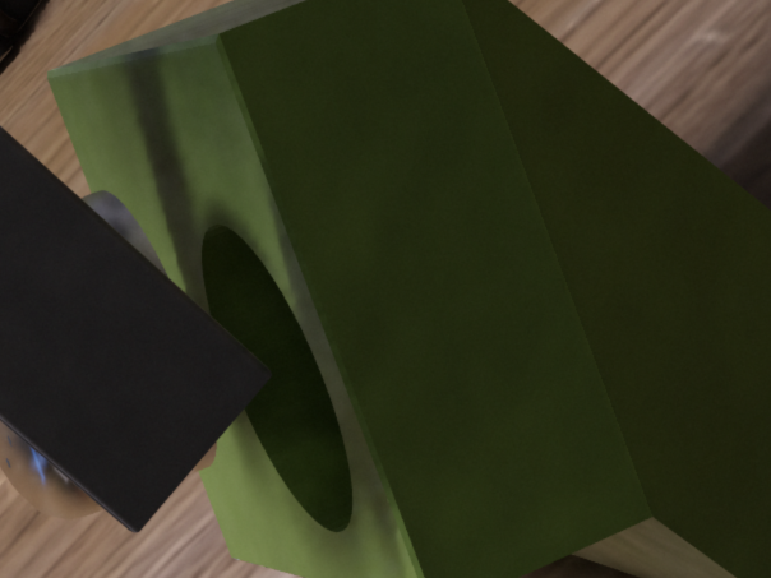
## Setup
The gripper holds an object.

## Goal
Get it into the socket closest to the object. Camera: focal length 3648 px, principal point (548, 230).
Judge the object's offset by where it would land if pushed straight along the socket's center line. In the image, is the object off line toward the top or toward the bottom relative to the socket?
Toward the top
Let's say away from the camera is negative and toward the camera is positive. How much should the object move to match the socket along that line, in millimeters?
-2 mm
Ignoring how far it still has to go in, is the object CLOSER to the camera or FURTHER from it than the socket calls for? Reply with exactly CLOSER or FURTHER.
CLOSER
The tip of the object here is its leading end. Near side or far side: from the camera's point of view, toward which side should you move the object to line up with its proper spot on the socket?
Far side
